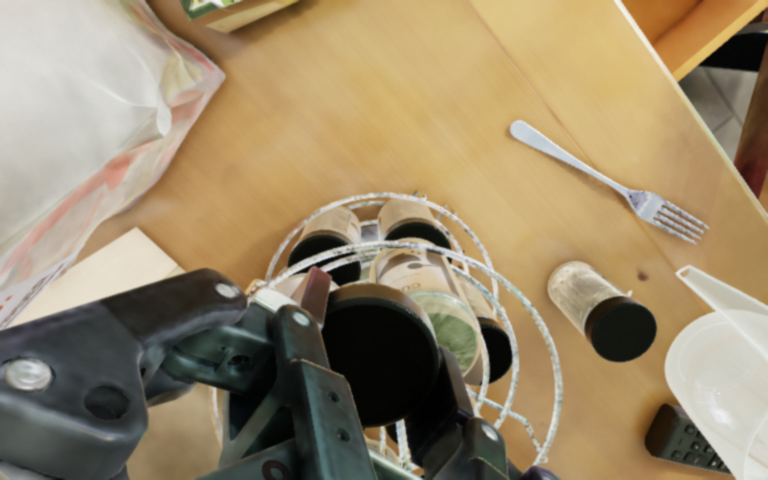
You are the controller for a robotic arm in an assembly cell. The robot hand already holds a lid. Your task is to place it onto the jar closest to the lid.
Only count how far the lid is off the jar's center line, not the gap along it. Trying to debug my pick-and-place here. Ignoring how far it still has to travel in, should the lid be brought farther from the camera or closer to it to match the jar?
Farther

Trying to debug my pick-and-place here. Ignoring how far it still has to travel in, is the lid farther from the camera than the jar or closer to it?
Closer

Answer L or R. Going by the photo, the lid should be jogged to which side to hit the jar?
R
